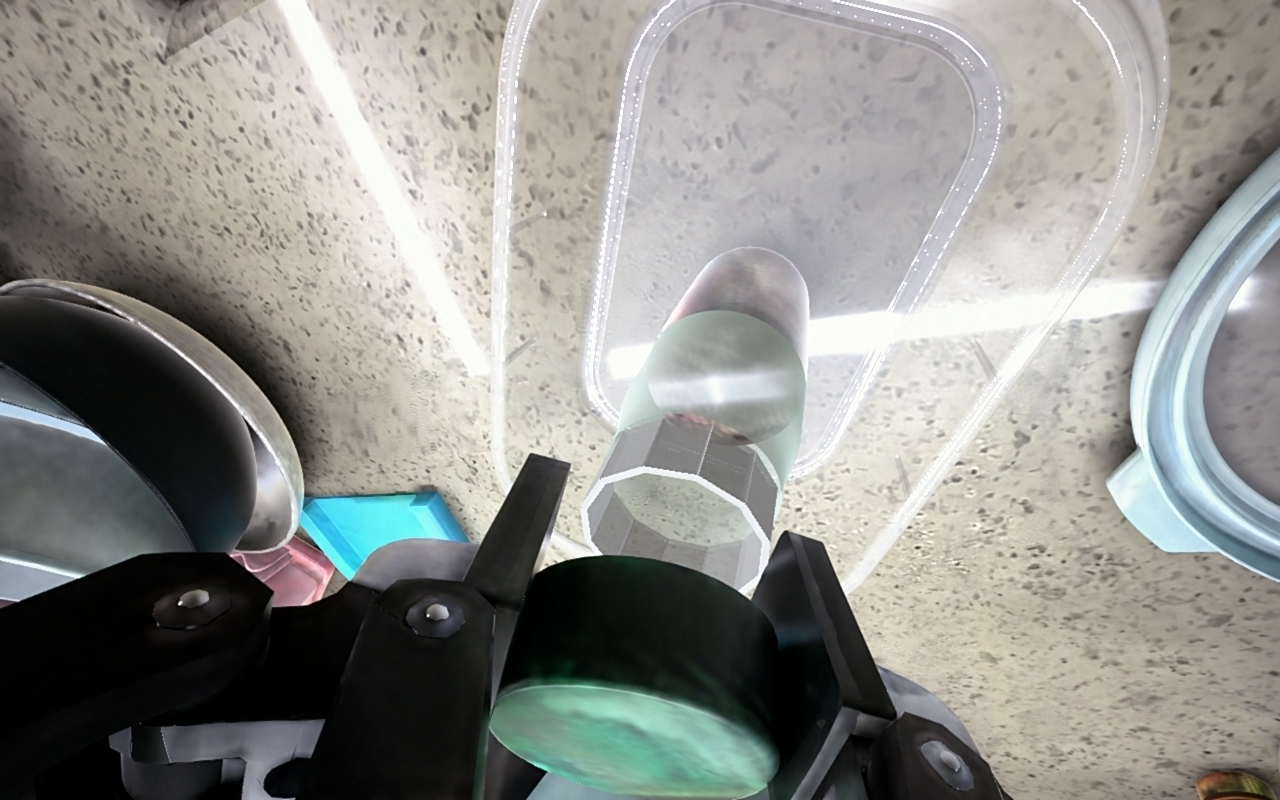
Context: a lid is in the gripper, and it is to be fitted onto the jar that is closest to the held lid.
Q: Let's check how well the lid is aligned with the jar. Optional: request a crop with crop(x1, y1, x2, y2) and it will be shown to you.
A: crop(410, 400, 810, 800)
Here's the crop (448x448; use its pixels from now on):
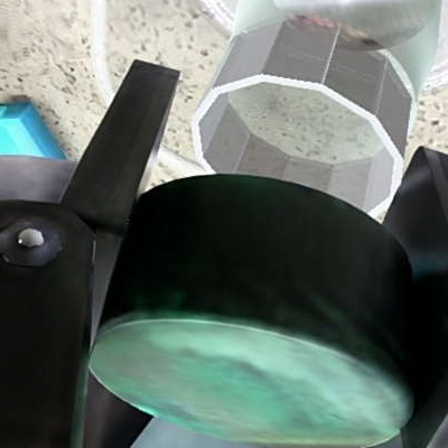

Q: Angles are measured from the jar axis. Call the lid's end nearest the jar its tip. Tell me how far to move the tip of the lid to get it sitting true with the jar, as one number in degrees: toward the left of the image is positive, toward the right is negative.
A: -8°

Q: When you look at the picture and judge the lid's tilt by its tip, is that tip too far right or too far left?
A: The tip is too far left.

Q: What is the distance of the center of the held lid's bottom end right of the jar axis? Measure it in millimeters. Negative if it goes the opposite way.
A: 0.2

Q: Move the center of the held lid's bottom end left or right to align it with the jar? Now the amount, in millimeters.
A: Left, 0.2 mm

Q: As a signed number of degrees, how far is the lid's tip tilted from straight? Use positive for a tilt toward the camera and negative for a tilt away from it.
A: +3°

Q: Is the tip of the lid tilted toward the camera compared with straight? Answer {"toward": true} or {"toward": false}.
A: {"toward": true}
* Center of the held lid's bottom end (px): (262,259)
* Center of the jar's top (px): (292,158)
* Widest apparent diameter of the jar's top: 219 px
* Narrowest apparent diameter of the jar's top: 141 px
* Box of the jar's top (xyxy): [190, 76, 402, 229]
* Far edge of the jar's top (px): (273,219)
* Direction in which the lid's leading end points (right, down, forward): [0.16, -0.64, 0.75]
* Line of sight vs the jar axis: 51°
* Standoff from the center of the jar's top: 18.8 mm
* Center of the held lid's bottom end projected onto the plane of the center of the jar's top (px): (294,158)
